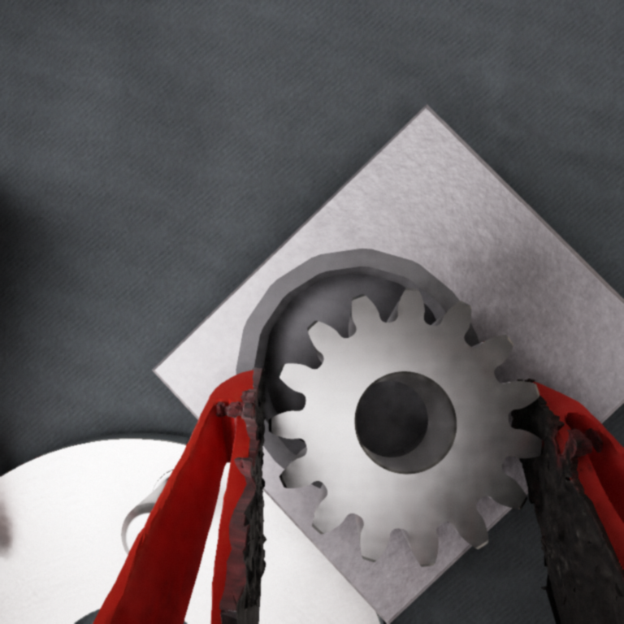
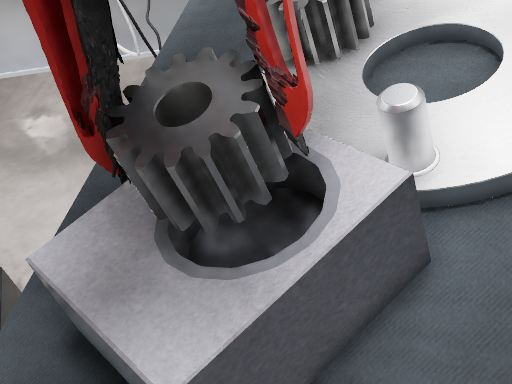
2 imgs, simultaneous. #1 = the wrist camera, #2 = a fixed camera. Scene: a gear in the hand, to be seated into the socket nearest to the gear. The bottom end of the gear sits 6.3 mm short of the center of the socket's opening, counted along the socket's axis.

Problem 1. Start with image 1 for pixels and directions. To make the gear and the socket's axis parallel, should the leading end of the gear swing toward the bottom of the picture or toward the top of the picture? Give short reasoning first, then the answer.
Leading end at [389, 418]
20 mm back along its center line: [401, 421]
If it were straight, that would be at [400, 438]
The difference has a component of 17.0 px toward the top of the picture
At about 6.13 px/mm, that's 17.0 / 6.13 = 2.8 mm
Its tail end leans asin(2.8 / 20) = 8° that way, so its leading end points toward the bottom of the picture
=> up

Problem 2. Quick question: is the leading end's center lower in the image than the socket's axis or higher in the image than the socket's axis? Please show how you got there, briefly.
Leading end at [389, 418], socket at [357, 371]
Gap along the axis ≈ 6.3 mm
Pushed straight in, it lands at [387, 413]
Its miss has a component of 42.6 px toward the bottom of the picture
Scale that way ≈ 4.74 px/mm
Offset = 42.6 / 4.74 = 9.0 mm
=> lower

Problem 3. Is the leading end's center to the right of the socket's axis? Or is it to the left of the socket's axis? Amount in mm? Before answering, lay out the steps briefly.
Leading end at [389, 418], socket at [357, 371]
Gap along the axis ≈ 6.3 mm
Pushed straight in, it lands at [387, 413]
Its miss has a component of 29.4 px right
Scale that way ≈ 4.75 px/mm
Offset = 29.4 / 4.75 = 6.2 mm
=> right, 6.2 mm
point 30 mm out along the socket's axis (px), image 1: [362, 385]
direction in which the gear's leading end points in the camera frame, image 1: [0.05, 0.17, 0.98]
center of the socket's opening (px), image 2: [244, 204]
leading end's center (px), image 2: [218, 170]
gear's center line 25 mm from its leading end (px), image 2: [183, 105]
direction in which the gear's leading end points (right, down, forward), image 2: [0.31, 0.62, 0.73]
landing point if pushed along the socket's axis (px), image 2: [225, 186]

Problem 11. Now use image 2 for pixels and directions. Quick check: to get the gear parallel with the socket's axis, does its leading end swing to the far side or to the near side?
near side
